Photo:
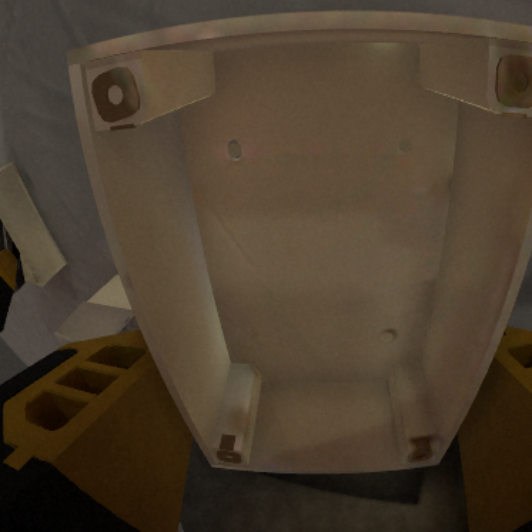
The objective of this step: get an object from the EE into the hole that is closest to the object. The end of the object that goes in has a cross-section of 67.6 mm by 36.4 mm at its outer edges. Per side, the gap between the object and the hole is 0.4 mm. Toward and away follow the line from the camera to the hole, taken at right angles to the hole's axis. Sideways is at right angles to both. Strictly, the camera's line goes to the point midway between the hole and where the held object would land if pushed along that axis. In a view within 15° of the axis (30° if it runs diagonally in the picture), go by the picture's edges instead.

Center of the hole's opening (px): (330, 441)
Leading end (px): (325, 424)
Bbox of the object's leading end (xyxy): [211, 375, 437, 466]
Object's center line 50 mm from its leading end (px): (323, 318)
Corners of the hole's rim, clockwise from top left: (268, 388), (436, 405), (417, 504), (229, 463)
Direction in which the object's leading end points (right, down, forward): [0.05, 0.89, 0.45]
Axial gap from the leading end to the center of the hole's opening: 14.0 mm
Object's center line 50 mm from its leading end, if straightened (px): (267, 322)
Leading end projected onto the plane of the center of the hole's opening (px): (335, 441)
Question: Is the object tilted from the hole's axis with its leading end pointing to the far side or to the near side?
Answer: Far side
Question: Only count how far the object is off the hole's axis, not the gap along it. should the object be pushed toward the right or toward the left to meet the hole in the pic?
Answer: toward the left
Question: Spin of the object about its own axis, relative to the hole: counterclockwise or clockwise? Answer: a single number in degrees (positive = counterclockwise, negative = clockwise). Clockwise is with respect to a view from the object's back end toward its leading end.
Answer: 18
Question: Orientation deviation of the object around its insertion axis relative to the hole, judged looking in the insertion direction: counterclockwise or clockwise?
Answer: counterclockwise
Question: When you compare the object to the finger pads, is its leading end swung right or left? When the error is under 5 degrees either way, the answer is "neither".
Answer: neither
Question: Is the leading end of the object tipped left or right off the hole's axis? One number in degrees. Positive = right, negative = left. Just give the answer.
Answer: -13
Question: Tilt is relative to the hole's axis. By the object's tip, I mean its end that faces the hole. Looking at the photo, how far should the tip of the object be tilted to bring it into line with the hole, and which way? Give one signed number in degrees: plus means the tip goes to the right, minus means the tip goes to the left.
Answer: 13°
